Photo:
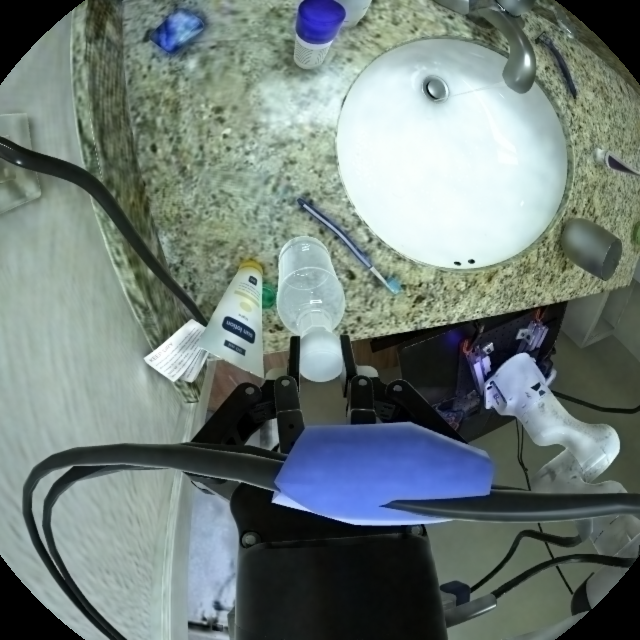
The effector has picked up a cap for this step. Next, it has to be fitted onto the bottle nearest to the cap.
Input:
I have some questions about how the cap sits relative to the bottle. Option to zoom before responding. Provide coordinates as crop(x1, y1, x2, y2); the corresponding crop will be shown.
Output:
crop(290, 280, 400, 390)
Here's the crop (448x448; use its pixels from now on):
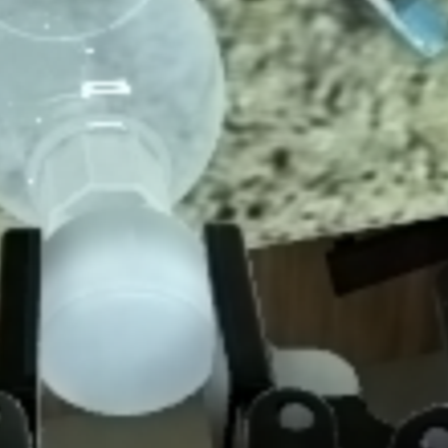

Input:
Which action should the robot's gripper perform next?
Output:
Swing the cap's back end 5° right, pivoting on its leading end. Move the cap 0.9 mm left and 6.0 mm away from the camera. Then push it straight on.

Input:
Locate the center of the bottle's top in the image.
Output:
[109, 234]

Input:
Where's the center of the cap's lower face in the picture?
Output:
[122, 275]

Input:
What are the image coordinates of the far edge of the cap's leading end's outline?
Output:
[133, 337]

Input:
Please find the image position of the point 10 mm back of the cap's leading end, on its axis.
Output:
[124, 317]

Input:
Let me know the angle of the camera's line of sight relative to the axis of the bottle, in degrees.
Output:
39

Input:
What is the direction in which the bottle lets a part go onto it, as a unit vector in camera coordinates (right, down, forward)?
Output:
[-0.12, -0.57, 0.82]

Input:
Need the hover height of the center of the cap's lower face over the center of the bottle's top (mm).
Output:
18.4

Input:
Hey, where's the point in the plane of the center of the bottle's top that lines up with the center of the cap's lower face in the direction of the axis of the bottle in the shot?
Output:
[109, 207]

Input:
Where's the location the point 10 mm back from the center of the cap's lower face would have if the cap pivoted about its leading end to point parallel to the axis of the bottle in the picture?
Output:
[130, 316]

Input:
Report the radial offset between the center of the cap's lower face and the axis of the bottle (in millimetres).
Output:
6.0
